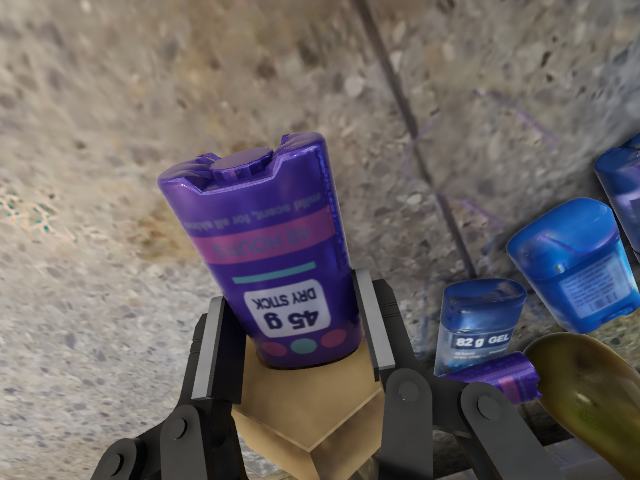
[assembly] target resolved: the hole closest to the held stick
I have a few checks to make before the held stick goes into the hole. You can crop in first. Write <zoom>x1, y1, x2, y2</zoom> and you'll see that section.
<zoom>130, 50, 500, 420</zoom>
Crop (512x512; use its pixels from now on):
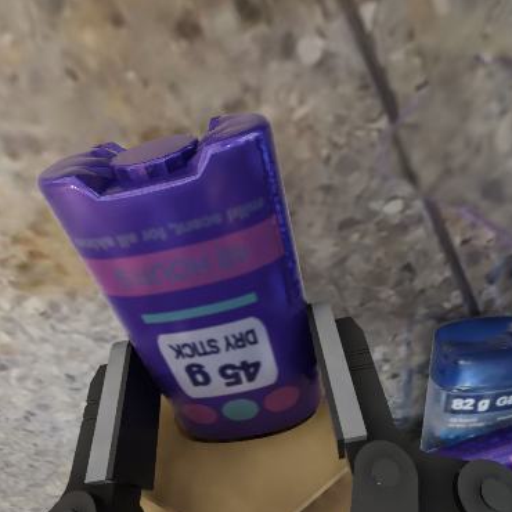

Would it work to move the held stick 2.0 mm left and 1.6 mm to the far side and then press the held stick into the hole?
Not yet. Swing the held stick's rear end 3.8 deg right and 4.8 deg to the far side, pivoting on its leading end. Then make that move, and push it straight in.
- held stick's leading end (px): x=250, y=397
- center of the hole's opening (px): x=246, y=403
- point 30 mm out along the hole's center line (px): x=228, y=342
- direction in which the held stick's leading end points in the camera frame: [0.21, 0.80, 0.56]
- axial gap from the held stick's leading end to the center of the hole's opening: 4.0 mm
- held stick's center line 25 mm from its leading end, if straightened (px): x=236, y=345
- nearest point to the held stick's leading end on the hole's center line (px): x=243, y=396
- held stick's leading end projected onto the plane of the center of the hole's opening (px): x=252, y=405
